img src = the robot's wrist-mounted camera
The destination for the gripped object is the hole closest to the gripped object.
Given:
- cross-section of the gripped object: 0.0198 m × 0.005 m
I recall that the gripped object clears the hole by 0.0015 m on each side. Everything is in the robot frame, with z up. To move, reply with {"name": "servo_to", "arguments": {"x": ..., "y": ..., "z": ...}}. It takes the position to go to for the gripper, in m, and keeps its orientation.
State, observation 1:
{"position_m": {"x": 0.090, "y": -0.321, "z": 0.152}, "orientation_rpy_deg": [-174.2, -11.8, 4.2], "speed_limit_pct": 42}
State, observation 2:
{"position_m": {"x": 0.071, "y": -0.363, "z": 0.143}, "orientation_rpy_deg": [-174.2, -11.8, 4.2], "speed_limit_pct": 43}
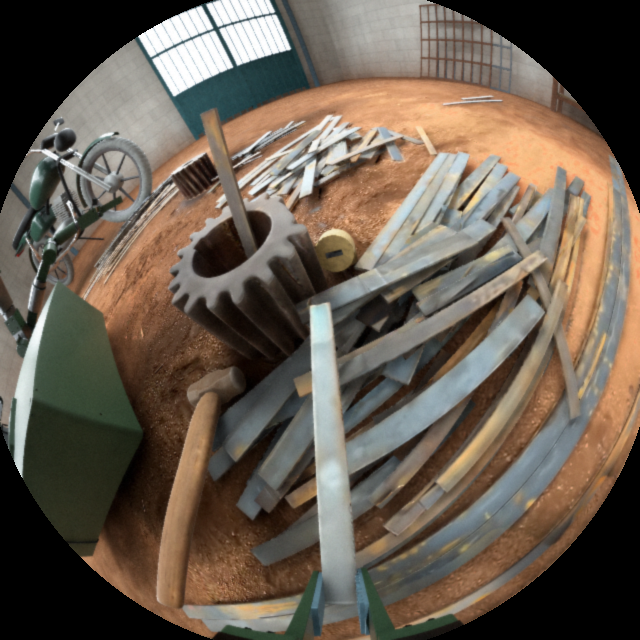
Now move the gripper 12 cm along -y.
{"name": "servo_to", "arguments": {"x": 0.071, "y": -0.483, "z": 0.143}}

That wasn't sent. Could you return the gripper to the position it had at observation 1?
{"name": "servo_to", "arguments": {"x": 0.090, "y": -0.321, "z": 0.152}}
